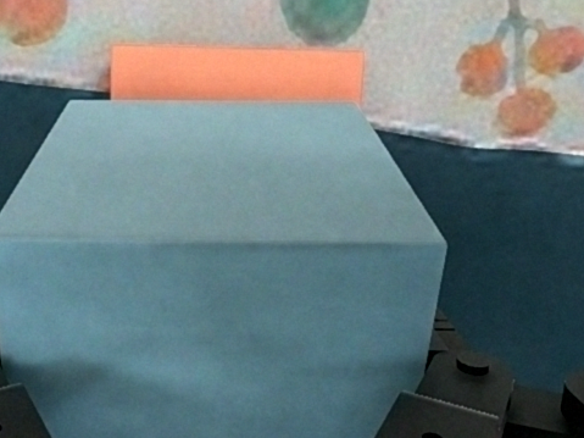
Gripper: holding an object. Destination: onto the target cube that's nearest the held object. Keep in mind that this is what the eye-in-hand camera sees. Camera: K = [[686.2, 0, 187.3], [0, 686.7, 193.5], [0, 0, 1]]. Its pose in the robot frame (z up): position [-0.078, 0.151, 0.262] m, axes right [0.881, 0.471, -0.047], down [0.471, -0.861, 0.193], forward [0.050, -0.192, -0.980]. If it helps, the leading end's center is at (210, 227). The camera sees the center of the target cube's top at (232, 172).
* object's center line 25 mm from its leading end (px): (210, 279)
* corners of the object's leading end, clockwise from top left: (68, 98), (356, 100), (331, 338), (87, 334)
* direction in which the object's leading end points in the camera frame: [0.03, -0.43, 0.90]
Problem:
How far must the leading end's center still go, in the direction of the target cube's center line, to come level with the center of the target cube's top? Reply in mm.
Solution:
Can't tell exactly when looking along the axis: probably 12 to 32 mm. A side view would settle it.
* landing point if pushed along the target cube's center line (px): (211, 214)
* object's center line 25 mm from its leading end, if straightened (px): (208, 254)
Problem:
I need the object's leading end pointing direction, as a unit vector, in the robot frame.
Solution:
[-0.13, 0.21, -0.97]
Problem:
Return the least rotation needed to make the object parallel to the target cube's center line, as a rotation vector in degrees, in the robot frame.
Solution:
[-12, -7, 0]
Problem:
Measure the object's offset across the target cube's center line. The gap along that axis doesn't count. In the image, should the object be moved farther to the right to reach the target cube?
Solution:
Yes
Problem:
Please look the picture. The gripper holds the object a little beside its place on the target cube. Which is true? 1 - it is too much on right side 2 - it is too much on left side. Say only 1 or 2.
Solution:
2
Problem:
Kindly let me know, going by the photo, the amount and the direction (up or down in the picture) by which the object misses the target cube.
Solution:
Down, 12 mm
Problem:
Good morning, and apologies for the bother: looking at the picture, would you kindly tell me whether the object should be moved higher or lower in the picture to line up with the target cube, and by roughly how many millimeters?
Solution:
Higher, by 12 mm
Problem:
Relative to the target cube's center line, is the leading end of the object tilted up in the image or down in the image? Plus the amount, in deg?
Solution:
14 deg up
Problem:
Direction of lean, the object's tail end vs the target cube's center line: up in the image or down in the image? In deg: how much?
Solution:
14 deg down
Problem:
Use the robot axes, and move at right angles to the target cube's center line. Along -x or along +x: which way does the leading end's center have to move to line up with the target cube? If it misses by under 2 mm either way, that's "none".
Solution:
none
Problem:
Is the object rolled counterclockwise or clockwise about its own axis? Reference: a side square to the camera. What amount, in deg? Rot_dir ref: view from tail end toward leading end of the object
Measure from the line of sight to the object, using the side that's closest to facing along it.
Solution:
0 deg
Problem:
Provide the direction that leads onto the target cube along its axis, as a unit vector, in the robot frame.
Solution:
[0.00, 0.00, -1.00]
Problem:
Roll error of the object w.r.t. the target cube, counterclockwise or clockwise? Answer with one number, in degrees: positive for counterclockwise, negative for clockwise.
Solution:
1
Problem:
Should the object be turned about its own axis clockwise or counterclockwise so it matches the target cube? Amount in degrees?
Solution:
1 deg clockwise
